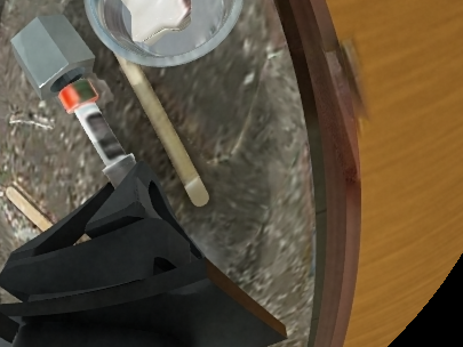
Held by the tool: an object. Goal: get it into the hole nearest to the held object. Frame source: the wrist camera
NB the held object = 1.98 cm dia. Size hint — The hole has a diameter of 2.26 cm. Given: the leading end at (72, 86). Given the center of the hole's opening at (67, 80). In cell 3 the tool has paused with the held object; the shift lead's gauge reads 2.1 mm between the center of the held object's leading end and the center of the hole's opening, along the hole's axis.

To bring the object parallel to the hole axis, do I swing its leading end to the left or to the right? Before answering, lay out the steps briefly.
Leading end at (72, 86)
50 mm back along its center line: (117, 161)
If it were straight, that would be at (123, 157)
The difference has a component of 7.1 px to the left
At about 1.84 px/mm, that's 7.1 / 1.84 = 3.9 mm
Its back end leans asin(3.9 / 50) = 4° that way, so its leading end points to the right
=> left
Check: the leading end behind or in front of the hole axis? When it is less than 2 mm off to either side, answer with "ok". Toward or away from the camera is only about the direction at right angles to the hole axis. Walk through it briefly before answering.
Leading end at (72, 86), hole at (67, 80)
Gap along the axis ≈ 2.1 mm
Pushed straight in, it lands at (70, 83)
Its miss has a component of 4.6 px away from the viewer
Scale that way ≈ 0.57 px/mm
Offset = 4.6 / 0.57 = 8.1 mm
=> behind
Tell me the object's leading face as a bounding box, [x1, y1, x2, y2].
[57, 77, 87, 95]
